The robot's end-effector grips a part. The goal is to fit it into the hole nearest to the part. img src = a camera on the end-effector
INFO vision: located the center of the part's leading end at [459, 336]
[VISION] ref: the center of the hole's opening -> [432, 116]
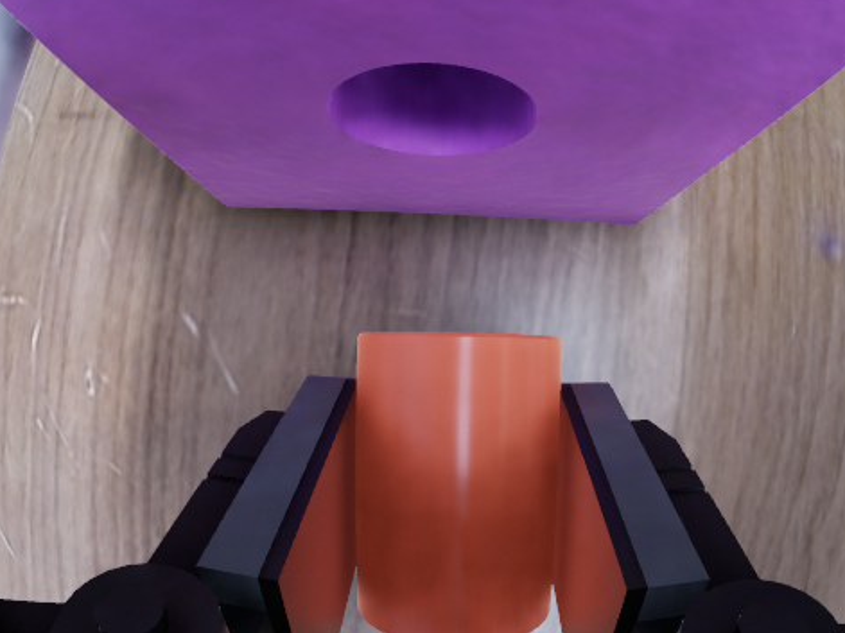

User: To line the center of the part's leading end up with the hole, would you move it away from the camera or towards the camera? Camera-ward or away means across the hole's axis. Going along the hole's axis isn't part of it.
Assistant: Away
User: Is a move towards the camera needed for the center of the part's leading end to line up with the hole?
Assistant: No
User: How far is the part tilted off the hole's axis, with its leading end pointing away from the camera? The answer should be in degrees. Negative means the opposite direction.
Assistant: -1
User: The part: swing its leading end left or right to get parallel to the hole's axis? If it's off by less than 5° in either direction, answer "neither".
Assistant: neither
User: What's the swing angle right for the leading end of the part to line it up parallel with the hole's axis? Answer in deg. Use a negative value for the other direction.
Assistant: +1
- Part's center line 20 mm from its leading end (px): [456, 495]
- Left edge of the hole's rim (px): [328, 114]
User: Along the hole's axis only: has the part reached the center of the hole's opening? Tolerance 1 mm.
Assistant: No
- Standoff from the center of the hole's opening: 3.07 cm
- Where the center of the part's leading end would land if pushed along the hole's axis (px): [467, 108]
